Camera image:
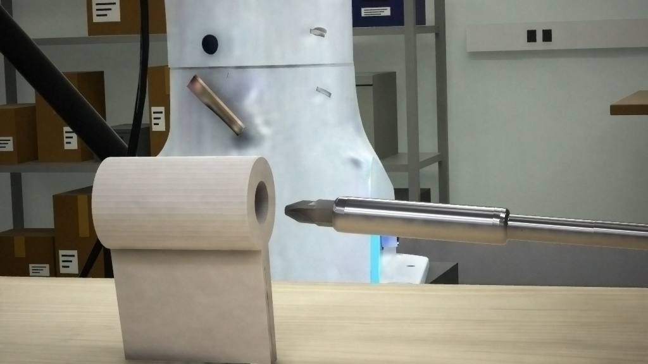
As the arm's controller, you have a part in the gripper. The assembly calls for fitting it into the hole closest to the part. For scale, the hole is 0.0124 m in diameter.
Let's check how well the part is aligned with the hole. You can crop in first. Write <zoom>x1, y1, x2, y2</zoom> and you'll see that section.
<zoom>230, 110, 400, 280</zoom>
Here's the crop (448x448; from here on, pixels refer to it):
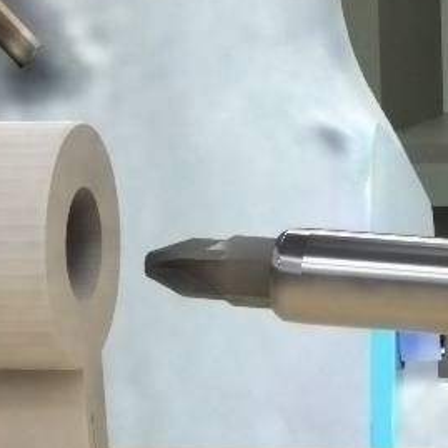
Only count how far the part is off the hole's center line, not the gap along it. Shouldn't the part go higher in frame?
Yes
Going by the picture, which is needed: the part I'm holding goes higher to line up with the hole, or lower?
higher
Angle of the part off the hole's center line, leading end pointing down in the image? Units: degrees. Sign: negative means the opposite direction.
-4
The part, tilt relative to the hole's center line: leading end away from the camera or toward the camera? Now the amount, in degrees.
2° toward
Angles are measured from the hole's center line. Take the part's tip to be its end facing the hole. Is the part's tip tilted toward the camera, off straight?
Yes.
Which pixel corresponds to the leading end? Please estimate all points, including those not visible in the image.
(147, 264)
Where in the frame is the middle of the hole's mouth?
(84, 245)
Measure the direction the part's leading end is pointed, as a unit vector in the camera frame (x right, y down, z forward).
[-0.97, -0.07, 0.24]
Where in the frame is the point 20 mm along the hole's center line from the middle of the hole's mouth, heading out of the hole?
(266, 245)
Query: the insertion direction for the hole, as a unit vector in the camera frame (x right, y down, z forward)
[-0.96, 0.00, 0.27]
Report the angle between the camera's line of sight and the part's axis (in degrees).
75
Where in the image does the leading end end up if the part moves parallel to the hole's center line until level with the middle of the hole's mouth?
(84, 264)
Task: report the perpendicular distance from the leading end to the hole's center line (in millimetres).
2.0
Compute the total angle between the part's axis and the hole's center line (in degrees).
5
